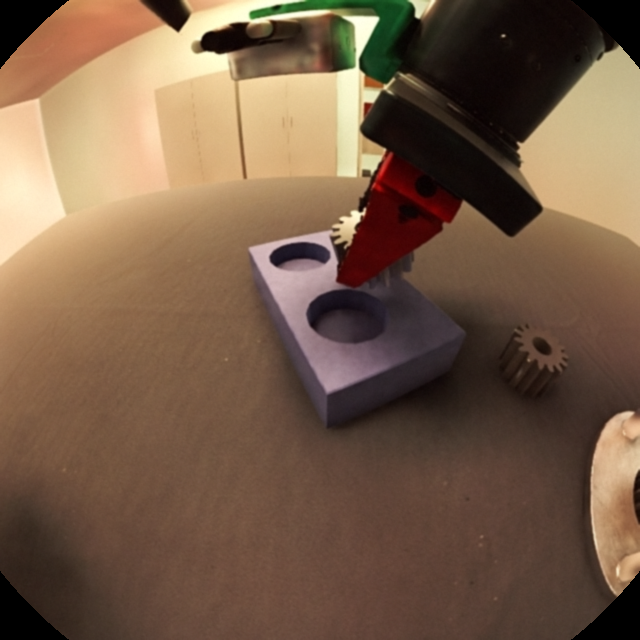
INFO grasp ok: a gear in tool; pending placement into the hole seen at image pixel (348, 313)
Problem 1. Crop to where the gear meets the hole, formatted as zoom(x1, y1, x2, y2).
zoom(220, 190, 440, 410)
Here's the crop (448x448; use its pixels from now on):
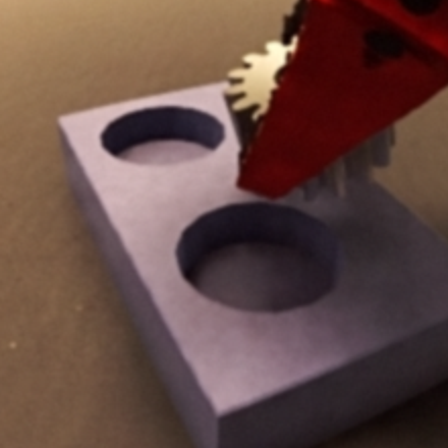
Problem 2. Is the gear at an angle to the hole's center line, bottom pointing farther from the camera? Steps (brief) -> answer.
If it were straight, the gear would be seen about 61° from end-on
It's seen about 51° from end-on
Its top leans 61 - 51 = 10° closer to the camera, so its bottom points farther from the camera
Answer: yes
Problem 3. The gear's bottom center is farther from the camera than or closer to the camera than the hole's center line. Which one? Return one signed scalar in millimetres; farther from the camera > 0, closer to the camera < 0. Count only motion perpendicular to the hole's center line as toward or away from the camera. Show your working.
Bottom at (319, 148), hole at (261, 250)
Gap along the axis ≈ 16.1 mm
Pushed straight in, it lands at (314, 196)
Its miss has a component of 59.7 px farther from the camera
Scale that way ≈ 2.17 px/mm
Offset = 59.7 / 2.17 = 27.5 mm
Answer: 27.5
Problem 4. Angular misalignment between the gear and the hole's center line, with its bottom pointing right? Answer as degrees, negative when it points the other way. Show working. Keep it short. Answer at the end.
Bottom at (319, 148)
10 mm back along its center line: (314, 120)
If it were straight, that would be at (323, 116)
The difference has a component of 8.9 px left
At about 3.72 px/mm, that's 8.9 / 3.72 = 2.4 mm
Its top leans asin(2.4 / 10) = 14° that way, so its bottom points right
Answer: 14
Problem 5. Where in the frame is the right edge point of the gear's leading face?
(395, 143)
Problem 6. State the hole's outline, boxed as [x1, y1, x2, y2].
[176, 202, 345, 312]
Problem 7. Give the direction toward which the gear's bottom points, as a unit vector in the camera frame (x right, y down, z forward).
[0.28, 0.62, 0.73]
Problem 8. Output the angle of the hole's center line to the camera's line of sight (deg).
50°
